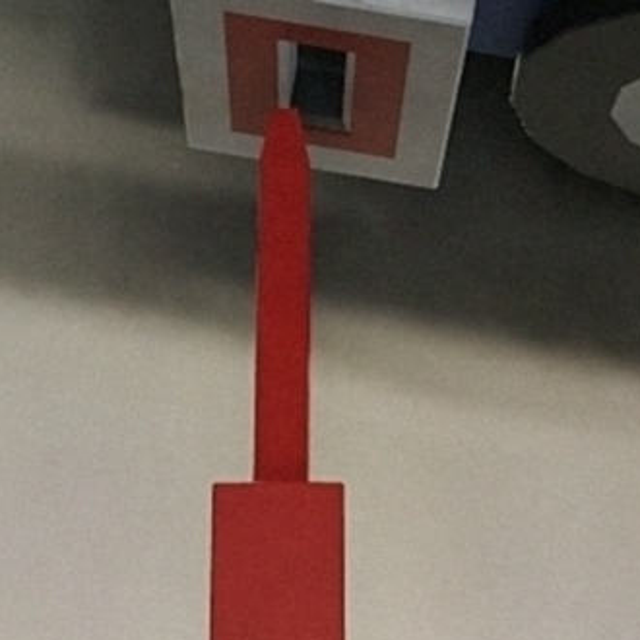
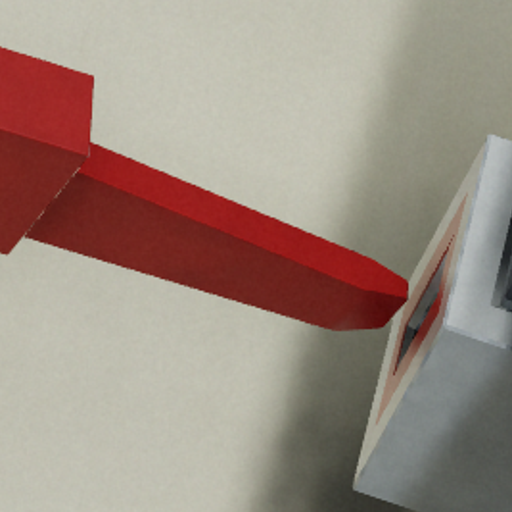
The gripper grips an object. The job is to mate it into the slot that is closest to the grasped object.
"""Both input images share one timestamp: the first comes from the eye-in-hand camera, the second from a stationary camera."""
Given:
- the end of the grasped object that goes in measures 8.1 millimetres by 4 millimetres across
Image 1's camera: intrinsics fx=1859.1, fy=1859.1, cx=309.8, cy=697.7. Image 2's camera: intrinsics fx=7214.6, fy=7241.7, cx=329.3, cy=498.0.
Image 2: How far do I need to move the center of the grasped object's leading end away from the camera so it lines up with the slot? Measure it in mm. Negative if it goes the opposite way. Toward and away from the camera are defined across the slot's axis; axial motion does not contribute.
-4.1
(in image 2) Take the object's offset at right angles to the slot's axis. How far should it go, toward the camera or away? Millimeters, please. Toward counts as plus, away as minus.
+4.1 mm
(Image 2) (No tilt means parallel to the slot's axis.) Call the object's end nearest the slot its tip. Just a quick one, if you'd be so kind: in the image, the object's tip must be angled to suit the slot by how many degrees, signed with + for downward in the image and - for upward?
+1.6°
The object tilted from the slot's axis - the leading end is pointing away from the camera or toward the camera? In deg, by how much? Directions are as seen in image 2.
away, 14.6°
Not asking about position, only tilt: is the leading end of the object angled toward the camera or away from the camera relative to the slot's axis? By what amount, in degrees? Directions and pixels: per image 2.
away, 14.6°
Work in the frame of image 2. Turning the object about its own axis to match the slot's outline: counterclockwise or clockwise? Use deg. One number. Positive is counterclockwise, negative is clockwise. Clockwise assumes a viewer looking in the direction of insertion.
-2.8
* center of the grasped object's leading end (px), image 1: (285, 127)
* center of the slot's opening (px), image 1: (315, 88)
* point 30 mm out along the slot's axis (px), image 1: (247, 455)
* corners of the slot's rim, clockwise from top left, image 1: (284, 43), (349, 55), (343, 128), (283, 117)
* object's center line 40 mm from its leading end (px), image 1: (282, 593)
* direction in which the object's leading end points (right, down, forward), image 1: [0.00, -0.96, 0.30]
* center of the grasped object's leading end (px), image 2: (395, 306)
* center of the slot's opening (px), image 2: (422, 309)
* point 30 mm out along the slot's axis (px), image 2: (113, 204)
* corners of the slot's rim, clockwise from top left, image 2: (447, 250), (436, 294), (397, 368), (408, 324)
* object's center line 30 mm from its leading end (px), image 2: (99, 215)
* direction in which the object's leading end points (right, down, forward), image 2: [0.90, 0.26, 0.35]
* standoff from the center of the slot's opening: 2.0 mm
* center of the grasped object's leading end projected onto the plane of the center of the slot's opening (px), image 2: (416, 313)
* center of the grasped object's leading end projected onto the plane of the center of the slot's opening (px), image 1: (290, 103)
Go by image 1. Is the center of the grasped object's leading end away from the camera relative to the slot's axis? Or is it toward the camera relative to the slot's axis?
away
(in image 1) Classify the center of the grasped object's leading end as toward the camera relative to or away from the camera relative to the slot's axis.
away
